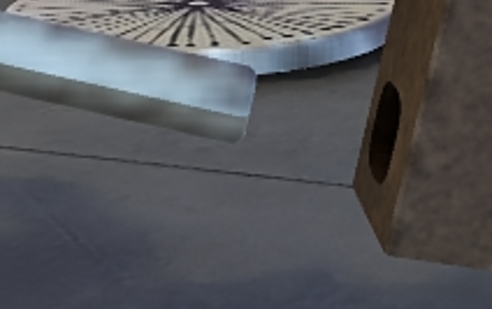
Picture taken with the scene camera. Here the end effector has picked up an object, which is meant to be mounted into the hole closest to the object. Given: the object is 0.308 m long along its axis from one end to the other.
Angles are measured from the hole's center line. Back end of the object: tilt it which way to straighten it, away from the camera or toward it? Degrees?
Toward the camera, 8°
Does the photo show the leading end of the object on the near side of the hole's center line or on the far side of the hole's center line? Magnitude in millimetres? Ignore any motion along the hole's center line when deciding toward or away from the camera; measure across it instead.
far side, 5.4 mm
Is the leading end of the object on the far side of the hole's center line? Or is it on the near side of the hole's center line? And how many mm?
far side, 5.4 mm
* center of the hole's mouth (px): (384, 132)
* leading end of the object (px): (251, 107)
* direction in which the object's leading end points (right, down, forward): [0.98, 0.19, 0.03]
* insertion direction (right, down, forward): [0.98, 0.13, 0.16]
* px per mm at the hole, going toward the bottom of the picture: 8.4
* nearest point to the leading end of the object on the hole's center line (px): (256, 112)
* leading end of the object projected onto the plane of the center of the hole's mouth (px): (375, 126)
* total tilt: 8°
